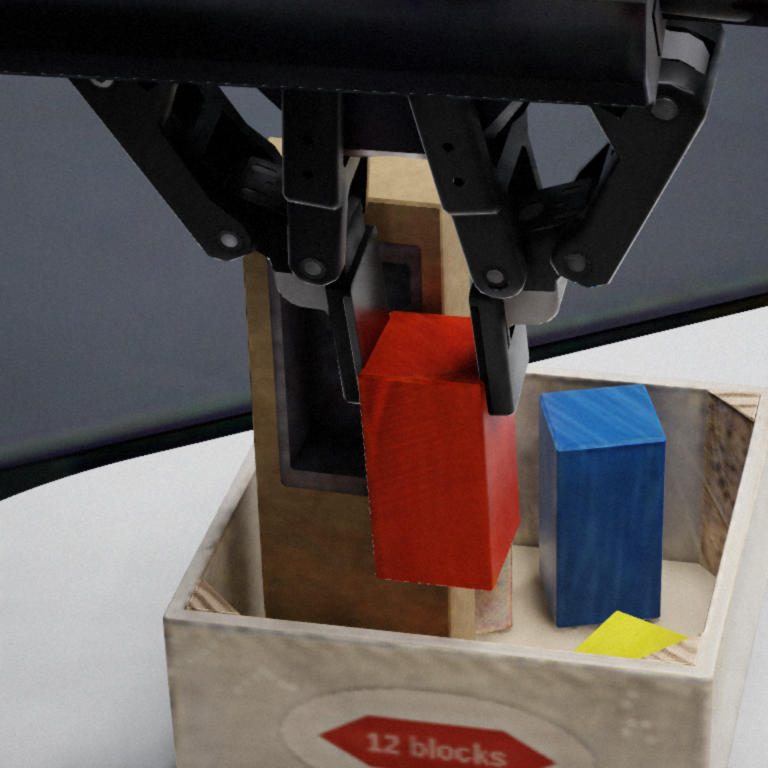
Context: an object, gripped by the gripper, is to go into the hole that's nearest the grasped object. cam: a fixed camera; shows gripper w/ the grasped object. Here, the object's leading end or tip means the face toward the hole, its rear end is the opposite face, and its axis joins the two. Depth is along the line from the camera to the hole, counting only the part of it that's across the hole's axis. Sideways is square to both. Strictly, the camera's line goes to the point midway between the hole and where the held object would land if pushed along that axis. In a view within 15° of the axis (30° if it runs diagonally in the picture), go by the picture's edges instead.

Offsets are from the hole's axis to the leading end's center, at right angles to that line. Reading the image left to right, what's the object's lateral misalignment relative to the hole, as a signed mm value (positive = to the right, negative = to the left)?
+28 mm

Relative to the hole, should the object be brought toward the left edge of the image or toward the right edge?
It should be brought toward the left edge.

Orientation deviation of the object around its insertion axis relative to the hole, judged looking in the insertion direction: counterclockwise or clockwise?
counterclockwise

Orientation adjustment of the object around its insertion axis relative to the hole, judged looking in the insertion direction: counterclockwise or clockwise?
clockwise

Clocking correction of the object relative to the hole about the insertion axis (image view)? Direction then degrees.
CW 2 deg

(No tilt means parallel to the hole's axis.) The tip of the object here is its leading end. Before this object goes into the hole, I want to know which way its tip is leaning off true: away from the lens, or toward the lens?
Toward the lens

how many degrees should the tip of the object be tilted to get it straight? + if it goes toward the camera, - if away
-3°

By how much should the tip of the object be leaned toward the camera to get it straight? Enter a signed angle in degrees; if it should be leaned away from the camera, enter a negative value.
-3°
